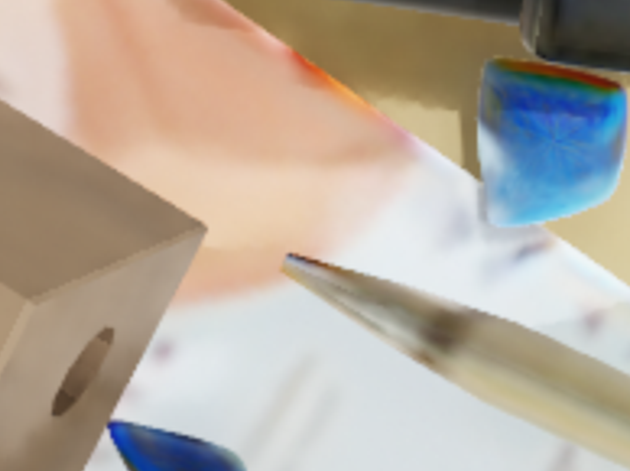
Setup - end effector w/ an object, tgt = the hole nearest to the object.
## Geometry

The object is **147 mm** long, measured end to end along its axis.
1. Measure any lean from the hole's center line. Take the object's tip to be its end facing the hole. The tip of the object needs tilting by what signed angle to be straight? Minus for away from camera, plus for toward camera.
-12°

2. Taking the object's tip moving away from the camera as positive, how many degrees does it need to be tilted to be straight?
12°

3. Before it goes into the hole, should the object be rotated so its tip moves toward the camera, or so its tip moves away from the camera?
It should be rotated so its tip moves away from the camera.

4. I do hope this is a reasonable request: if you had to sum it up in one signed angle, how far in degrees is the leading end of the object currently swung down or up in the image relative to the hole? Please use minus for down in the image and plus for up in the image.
-7°

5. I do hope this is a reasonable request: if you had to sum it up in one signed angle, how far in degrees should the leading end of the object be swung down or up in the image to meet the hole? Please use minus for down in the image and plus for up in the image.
+7°

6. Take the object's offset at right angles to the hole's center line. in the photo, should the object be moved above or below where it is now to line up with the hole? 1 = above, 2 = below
2

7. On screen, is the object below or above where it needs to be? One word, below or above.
above

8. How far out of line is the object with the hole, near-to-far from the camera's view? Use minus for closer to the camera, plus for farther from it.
+12 mm
